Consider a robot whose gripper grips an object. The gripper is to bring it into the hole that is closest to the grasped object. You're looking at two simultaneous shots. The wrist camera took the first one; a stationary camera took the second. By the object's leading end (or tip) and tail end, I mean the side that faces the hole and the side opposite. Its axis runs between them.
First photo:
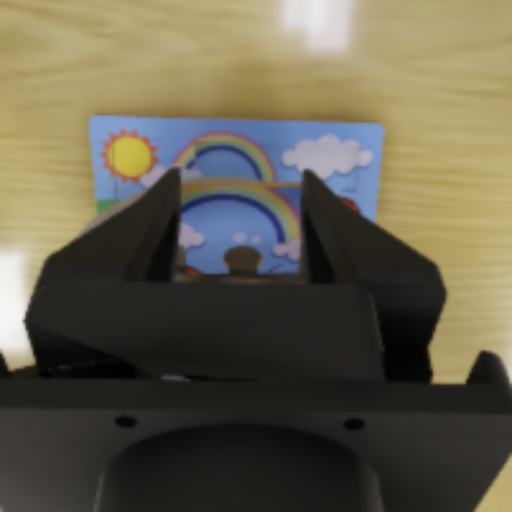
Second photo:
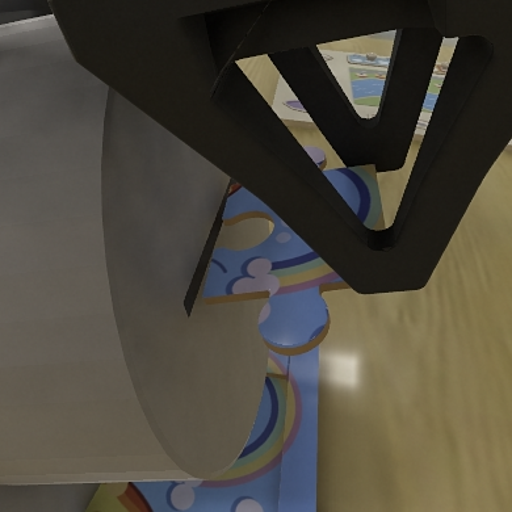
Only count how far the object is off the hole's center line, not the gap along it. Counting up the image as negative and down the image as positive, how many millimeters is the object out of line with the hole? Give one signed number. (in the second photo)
+5.9 mm
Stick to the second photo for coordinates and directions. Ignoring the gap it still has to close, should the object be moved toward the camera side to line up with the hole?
No
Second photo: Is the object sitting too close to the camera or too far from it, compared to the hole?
Too close
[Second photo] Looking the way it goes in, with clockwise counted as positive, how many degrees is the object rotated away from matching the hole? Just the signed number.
-6
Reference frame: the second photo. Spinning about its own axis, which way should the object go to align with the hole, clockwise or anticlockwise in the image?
It should go clockwise.
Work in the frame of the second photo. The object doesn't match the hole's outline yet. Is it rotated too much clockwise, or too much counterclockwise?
It's rotated too much counterclockwise.
